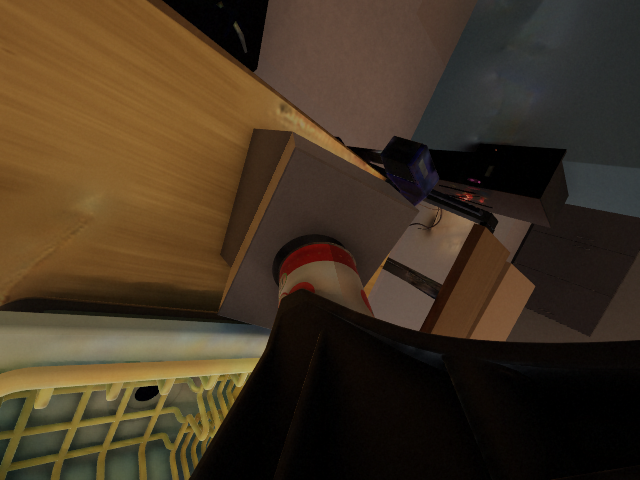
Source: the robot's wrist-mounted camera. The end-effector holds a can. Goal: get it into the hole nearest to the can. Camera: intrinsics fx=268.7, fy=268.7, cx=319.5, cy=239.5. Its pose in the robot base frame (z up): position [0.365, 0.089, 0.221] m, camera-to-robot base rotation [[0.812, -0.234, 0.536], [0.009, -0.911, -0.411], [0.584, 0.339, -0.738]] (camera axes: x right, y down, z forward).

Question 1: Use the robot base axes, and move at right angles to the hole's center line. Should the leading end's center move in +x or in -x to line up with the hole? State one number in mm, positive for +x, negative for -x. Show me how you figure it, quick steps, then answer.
Move right ≈ -2.6 mm, along [0.86, 0.14, 0.49]
Move away from the camera ≈ -0.6 mm, along [0.17, -0.99, 0.00]
x: -2.6 × 0.86 + -0.6 × 0.17 = -2.3 mm
Answer: -2.3

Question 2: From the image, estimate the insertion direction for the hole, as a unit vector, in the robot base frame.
[0.49, 0.08, -0.87]

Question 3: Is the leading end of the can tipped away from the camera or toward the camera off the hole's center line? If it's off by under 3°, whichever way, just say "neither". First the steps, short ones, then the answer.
If it were straight, the can would be seen about 37° from end-on
It's seen about 41° from end-on
Its back end leans 41 - 37 = 4° away from the camera, so its leading end points toward the camera
Answer: Toward

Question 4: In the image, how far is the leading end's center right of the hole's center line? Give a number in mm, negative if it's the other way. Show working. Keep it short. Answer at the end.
Leading end at [318, 274], hole at [312, 269]
Gap along the axis ≈ 5.2 mm
Pushed straight in, it lands at [317, 269]
Its miss has a component of 4.4 px right
Scale that way ≈ 1.67 px/mm
Offset = 4.4 / 1.67 = 2.6 mm
Answer: 2.6

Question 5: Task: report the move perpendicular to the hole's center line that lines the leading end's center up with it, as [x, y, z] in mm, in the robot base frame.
[-2.3, 0.2, -1.3]

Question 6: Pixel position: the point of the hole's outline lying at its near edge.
[306, 234]

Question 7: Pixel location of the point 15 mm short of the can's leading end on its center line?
[321, 293]

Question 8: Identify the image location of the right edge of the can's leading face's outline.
[357, 268]

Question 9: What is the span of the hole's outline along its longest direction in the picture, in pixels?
80 px

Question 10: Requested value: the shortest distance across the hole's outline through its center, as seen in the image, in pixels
65 px

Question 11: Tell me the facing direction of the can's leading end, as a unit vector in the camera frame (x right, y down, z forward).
[-0.12, -0.54, 0.83]

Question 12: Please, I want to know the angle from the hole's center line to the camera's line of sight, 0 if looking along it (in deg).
36°

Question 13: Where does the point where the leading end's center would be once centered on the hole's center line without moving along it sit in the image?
[313, 274]
